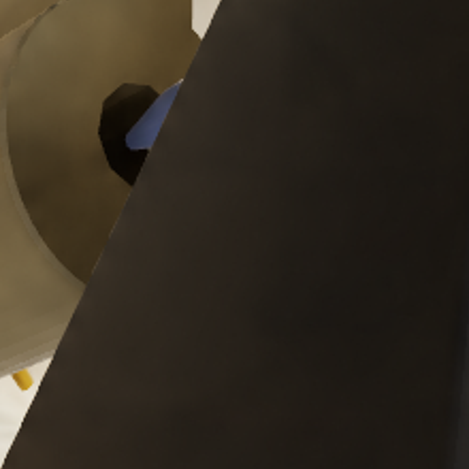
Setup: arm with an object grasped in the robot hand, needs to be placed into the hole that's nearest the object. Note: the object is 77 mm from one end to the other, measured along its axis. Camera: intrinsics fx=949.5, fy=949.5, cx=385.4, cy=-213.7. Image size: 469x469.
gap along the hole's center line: 2 mm
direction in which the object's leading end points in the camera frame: [-0.76, 0.52, 0.39]
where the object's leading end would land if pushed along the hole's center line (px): [120, 147]
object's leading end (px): [132, 141]
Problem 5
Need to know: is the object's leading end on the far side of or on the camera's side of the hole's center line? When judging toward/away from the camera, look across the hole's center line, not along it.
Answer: camera's side
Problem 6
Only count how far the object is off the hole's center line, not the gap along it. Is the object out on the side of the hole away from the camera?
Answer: No
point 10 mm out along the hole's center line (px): [205, 103]
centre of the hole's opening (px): [142, 135]
